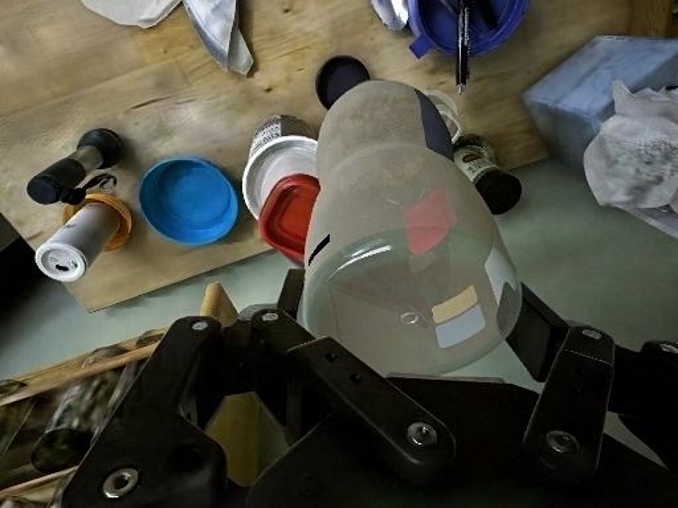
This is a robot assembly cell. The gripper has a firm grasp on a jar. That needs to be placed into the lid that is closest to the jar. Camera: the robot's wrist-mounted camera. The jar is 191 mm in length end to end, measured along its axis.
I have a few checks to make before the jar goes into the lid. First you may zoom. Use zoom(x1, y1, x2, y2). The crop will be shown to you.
zoom(240, 0, 640, 400)
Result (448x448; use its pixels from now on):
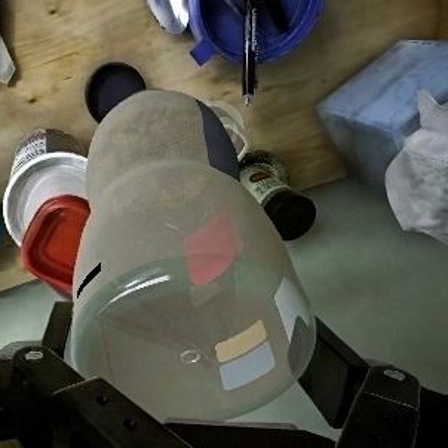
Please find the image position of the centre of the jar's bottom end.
[152, 133]
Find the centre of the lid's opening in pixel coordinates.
[116, 97]
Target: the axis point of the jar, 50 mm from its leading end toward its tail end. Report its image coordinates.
[158, 169]
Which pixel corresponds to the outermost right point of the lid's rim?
[145, 96]
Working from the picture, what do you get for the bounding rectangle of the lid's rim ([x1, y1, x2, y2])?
[88, 65, 144, 126]
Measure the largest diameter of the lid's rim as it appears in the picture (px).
62 px
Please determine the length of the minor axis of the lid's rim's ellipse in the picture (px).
56 px
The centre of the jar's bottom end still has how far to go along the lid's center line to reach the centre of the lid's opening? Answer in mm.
Can't tell exactly from nearly end-on: about 184 to 234 mm. A look from the side would settle it.
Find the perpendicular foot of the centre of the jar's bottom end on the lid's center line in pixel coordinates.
[159, 139]
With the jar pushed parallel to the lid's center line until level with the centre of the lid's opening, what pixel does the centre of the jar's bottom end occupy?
[111, 93]
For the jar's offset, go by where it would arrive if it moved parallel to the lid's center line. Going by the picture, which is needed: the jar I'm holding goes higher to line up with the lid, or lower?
lower
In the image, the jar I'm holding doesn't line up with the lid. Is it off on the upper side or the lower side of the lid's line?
upper
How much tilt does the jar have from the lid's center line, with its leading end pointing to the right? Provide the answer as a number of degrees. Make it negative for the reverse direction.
8
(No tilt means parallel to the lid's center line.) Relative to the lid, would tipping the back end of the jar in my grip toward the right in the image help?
Yes
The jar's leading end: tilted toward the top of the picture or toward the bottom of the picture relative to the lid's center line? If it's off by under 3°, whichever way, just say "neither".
Up
